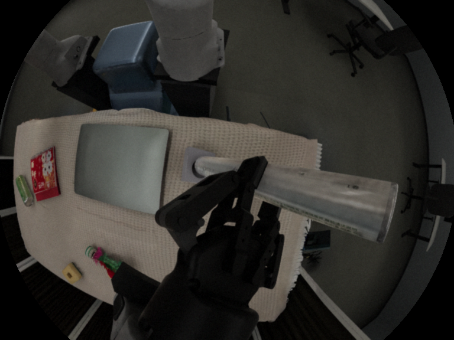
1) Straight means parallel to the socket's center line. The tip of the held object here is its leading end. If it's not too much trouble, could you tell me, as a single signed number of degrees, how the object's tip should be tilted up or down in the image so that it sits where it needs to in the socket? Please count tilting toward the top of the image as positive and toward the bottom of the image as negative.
-11.1°
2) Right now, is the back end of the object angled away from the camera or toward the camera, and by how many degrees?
Toward the camera, 9.6 degrees
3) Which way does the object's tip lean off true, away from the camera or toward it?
Away
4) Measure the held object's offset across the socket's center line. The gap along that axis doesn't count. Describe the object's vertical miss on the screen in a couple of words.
Too far up
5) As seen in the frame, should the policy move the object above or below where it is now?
Below
